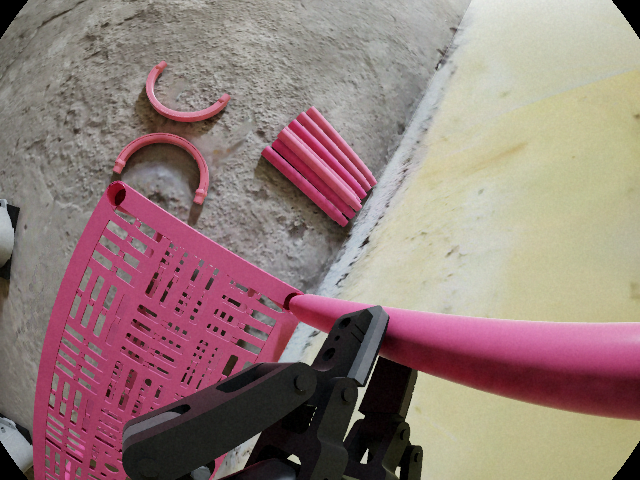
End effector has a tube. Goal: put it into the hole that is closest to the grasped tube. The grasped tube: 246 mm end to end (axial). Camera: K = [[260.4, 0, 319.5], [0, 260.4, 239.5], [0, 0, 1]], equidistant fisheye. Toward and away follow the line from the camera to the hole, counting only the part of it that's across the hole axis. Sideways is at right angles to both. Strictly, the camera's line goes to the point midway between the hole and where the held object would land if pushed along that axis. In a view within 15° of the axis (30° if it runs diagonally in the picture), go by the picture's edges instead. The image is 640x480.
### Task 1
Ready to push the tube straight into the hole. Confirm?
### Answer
No. Swing the tube's back end 4.4 degrees toward the bottom of the picture, pivoting on its leading end. Then slide it straight in.

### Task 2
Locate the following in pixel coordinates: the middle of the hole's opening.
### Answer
[294, 303]

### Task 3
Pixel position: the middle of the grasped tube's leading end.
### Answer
[298, 305]

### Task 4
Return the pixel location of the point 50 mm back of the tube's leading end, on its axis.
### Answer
[320, 312]

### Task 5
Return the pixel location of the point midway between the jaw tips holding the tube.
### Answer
[382, 344]

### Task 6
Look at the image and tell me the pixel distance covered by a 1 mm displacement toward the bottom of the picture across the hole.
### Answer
1.0

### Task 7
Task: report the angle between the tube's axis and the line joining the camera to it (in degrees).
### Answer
20.9 degrees

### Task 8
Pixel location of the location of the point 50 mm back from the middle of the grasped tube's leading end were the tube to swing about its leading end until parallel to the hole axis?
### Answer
[317, 316]

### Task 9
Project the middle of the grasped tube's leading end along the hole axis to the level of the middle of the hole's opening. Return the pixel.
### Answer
[295, 303]
